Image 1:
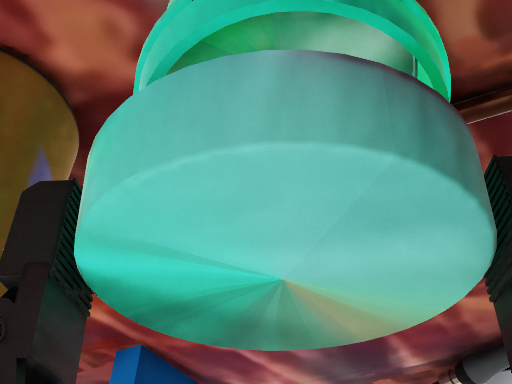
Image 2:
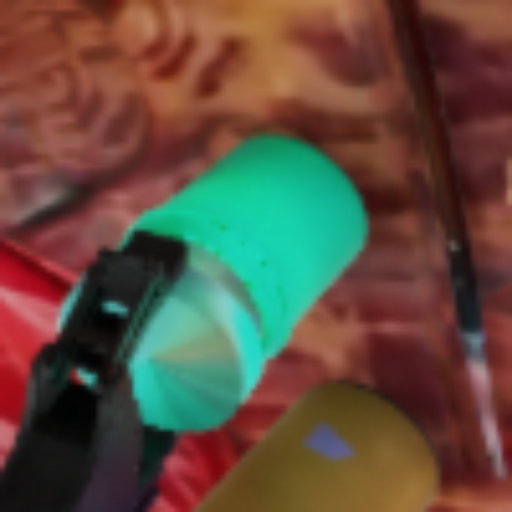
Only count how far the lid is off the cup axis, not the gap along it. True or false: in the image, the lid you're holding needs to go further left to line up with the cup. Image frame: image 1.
False
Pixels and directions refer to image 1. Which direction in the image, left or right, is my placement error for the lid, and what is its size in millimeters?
Left, 3 mm
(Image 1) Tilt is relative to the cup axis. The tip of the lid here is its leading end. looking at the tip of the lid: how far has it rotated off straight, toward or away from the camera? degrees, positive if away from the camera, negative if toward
-9°
